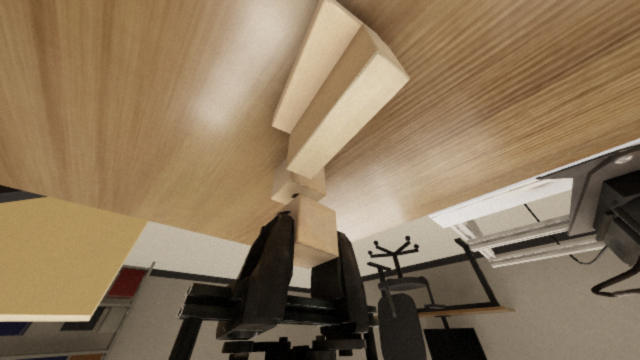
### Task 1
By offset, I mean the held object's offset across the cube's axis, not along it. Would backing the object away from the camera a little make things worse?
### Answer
No
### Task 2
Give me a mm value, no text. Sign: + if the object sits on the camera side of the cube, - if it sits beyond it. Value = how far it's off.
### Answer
3.0
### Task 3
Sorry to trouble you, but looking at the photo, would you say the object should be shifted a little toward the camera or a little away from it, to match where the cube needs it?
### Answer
away
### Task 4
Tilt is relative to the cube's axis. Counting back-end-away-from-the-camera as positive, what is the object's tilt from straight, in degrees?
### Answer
-3 degrees
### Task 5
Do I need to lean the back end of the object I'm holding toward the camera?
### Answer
No.
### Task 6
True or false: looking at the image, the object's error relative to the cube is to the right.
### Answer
True
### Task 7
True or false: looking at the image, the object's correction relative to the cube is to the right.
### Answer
False
